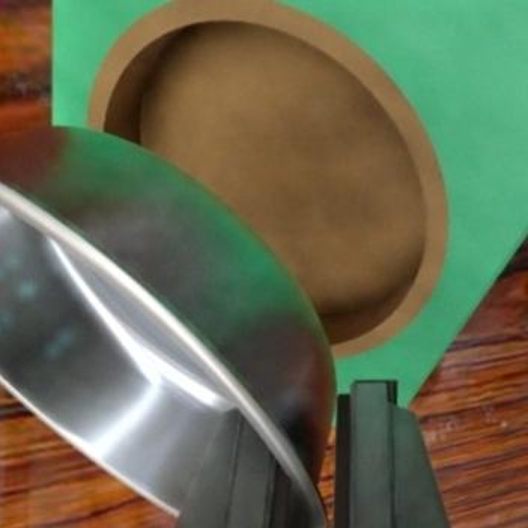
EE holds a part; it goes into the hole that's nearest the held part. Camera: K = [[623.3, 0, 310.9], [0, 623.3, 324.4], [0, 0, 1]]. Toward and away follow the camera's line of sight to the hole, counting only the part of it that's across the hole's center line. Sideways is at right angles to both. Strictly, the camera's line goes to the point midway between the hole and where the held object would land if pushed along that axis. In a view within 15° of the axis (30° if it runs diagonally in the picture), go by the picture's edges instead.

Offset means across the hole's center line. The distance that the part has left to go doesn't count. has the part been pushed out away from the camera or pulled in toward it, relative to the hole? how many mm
pulled in toward the camera, 4.3 mm
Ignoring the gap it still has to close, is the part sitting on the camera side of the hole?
Yes
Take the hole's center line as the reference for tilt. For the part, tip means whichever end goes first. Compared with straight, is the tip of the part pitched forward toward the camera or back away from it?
The tip is pitched forward toward the camera.
